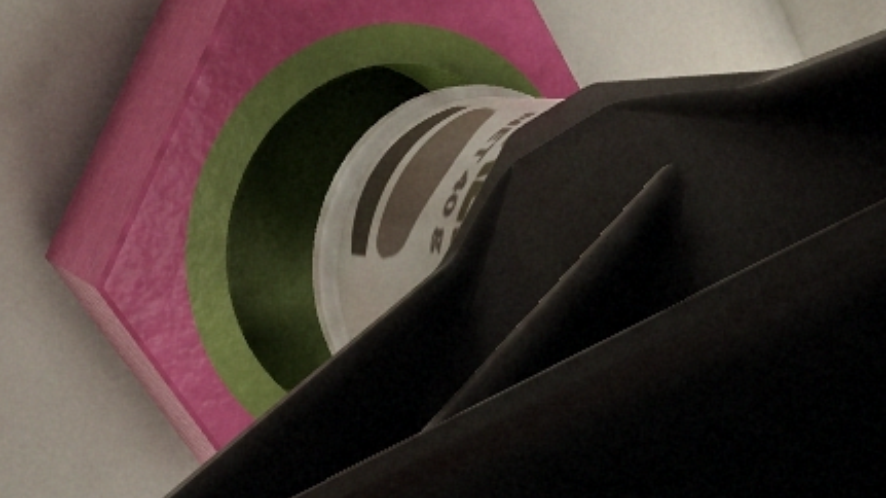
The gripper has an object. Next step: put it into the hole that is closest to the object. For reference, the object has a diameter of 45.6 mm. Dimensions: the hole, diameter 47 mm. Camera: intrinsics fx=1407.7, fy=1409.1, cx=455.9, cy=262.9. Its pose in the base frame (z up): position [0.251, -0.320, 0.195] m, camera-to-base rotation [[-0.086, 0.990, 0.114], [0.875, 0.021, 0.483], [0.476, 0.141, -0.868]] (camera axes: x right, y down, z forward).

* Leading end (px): (472, 263)
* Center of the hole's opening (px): (400, 247)
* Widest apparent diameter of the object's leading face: 353 px
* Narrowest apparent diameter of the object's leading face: 302 px
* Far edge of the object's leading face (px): (609, 303)
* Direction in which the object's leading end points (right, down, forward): [-0.50, -0.06, 0.87]
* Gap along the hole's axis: 4 mm
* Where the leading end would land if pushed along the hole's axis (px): (457, 259)
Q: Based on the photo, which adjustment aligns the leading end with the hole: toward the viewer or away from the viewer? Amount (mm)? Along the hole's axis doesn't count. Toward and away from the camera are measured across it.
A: Toward, 9 mm
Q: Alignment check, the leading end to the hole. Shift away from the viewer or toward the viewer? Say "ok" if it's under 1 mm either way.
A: Toward
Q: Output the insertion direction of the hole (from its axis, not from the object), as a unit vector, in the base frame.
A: [0.00, 0.00, -1.00]
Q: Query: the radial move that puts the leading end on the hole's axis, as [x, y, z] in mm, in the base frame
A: [-1.3, -8.5, 0.0]
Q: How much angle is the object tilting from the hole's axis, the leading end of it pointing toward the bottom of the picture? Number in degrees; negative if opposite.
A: 4.6
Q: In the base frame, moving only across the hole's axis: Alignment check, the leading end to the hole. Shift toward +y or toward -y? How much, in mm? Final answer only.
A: -y, 9 mm
